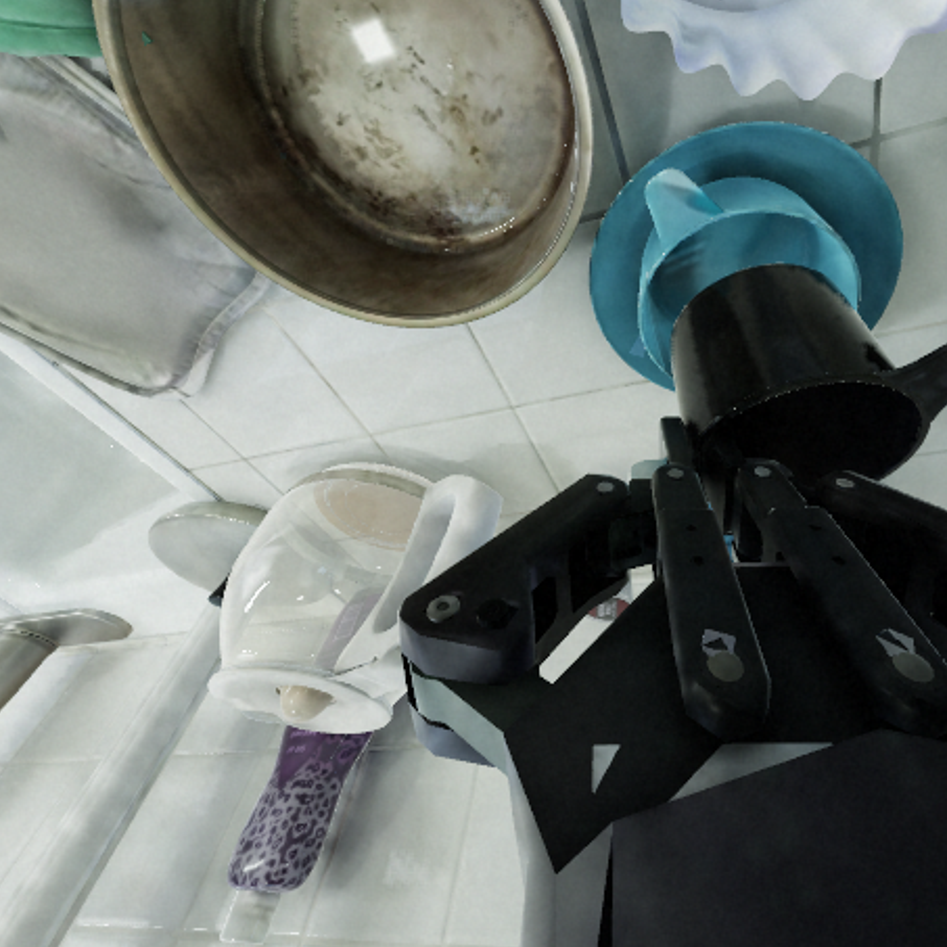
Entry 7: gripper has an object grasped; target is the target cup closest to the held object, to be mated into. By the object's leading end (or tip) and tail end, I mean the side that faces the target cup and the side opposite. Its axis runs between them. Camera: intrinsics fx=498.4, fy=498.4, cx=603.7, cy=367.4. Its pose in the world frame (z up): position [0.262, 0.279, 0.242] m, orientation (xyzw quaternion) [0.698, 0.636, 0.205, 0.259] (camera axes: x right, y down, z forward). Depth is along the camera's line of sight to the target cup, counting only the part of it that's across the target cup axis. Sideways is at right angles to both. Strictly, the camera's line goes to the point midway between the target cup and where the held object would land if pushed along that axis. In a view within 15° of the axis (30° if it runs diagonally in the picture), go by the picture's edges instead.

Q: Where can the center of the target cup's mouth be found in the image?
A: (746, 314)
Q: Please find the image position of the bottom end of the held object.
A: (753, 331)
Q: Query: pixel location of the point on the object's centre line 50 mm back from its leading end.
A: (793, 430)
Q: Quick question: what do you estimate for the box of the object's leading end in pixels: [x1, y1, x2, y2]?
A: [670, 260, 839, 386]
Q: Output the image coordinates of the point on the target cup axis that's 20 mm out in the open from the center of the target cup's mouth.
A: (755, 341)
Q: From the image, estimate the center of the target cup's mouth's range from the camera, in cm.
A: 22.6 cm
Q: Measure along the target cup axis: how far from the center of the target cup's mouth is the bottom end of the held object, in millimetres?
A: 14.8 mm
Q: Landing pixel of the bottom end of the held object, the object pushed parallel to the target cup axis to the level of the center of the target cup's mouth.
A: (746, 312)
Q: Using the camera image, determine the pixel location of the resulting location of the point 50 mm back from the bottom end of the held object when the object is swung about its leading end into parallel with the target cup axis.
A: (782, 417)
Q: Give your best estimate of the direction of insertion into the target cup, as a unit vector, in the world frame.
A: [0.00, 0.00, -1.00]
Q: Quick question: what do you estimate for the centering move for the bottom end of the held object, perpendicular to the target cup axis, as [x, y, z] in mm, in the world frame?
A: [1.3, 0.0, 0.0]
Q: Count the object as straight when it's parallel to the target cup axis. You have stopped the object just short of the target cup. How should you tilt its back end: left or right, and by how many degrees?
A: Left, 2°
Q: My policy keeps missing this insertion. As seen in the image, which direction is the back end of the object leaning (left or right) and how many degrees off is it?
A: Right, 2 degrees
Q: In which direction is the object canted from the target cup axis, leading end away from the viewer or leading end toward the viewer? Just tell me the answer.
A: Toward
